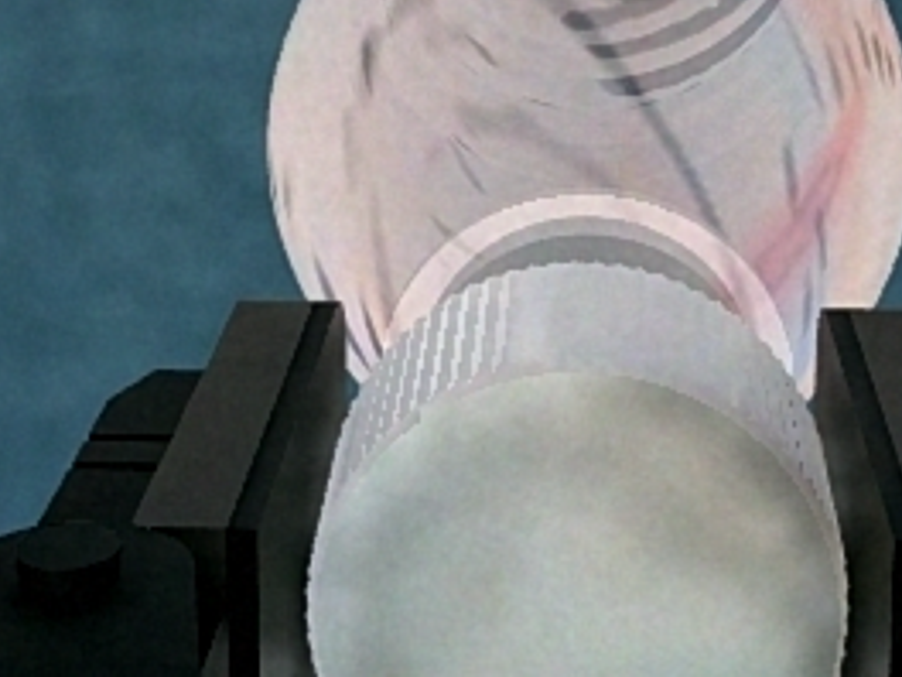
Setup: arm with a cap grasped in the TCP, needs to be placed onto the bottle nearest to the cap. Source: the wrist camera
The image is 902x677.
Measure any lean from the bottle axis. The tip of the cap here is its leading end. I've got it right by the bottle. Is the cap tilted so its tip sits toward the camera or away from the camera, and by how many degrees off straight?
Tip away from the camera, 5°
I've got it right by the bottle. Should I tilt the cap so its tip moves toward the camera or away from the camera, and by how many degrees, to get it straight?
Tip toward the camera, 5°
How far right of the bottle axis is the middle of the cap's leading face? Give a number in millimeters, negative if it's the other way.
-0.3
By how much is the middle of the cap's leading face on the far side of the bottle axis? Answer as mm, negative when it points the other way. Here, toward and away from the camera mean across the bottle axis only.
-4.5
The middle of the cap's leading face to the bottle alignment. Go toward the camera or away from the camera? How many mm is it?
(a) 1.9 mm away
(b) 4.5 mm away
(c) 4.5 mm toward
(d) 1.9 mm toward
b
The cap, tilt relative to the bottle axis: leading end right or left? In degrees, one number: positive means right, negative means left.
0
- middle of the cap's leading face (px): [579, 496]
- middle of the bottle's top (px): [585, 391]
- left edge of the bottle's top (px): [376, 386]
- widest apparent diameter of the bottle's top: 418 px
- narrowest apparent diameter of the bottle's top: 380 px
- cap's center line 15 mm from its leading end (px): [577, 603]
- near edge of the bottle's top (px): [590, 195]
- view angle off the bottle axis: 27°
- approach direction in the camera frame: [0.01, -0.24, 0.97]
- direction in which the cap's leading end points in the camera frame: [0.01, -0.15, 0.99]
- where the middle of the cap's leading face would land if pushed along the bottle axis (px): [583, 337]
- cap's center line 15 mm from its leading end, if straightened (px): [576, 623]
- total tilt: 5°
